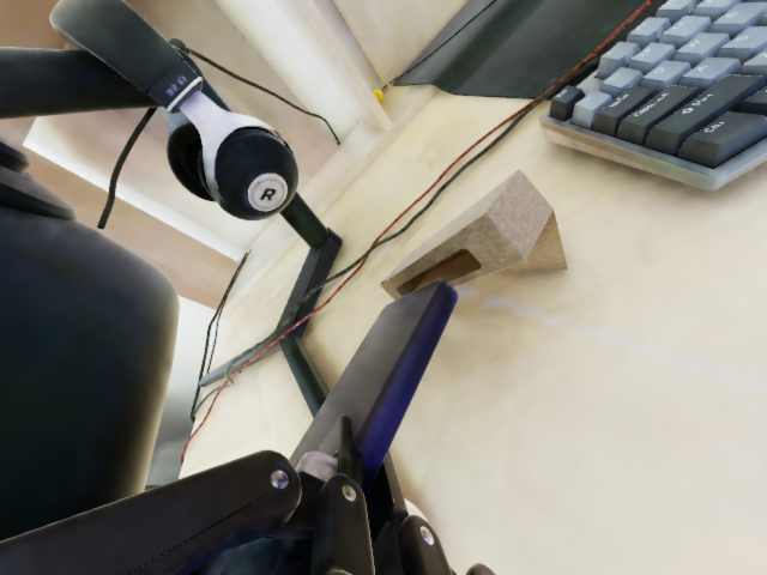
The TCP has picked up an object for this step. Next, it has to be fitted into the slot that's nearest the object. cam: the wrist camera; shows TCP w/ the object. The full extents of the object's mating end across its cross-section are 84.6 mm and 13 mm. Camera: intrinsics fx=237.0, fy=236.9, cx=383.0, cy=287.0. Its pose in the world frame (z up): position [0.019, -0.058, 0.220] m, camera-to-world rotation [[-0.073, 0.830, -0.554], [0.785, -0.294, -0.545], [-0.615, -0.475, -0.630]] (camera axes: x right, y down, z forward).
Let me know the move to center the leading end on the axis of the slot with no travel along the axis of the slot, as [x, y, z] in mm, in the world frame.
[-0.1, 0.8, 1.4]
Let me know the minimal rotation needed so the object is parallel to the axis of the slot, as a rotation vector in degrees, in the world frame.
[-3, -8, -3]
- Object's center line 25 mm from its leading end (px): (397, 330)
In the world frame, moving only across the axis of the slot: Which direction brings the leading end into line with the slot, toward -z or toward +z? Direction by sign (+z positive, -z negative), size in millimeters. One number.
+1
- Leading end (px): (415, 297)
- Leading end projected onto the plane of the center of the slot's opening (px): (428, 281)
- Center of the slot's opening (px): (428, 279)
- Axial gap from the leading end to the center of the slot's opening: 16 mm
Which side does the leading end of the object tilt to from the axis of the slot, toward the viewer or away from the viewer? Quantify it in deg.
3 degrees toward
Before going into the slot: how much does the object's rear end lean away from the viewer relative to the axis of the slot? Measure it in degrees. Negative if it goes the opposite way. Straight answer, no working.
+3
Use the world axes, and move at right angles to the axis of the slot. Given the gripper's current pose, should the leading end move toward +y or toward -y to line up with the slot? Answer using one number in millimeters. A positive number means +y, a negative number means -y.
+1
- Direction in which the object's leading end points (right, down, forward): [0.50, -0.77, 0.40]
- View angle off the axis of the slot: 56 degrees
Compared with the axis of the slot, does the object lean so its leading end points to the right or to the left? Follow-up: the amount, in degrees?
8 degrees left
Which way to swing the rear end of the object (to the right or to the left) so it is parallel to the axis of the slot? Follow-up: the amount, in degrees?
8 degrees left
